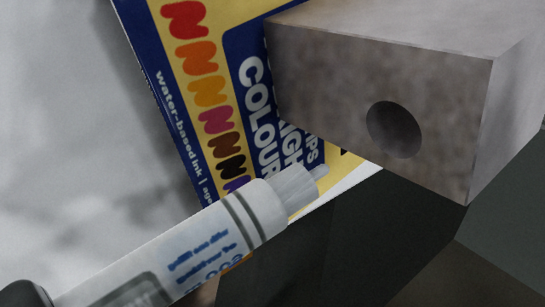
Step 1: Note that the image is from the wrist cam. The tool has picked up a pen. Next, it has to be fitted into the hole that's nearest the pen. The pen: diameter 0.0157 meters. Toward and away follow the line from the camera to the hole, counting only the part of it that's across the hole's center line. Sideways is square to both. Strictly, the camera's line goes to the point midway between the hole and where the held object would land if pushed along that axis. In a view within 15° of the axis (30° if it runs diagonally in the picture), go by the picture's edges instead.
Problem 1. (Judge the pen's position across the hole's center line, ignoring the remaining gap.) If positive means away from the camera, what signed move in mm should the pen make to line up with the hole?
+3.1 mm
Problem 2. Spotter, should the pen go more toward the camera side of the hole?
No
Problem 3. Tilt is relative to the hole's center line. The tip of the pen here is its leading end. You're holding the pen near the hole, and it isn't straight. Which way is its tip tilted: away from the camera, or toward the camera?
toward
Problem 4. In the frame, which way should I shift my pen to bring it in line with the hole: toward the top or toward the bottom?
bottom
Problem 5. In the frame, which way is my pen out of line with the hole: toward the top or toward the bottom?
top
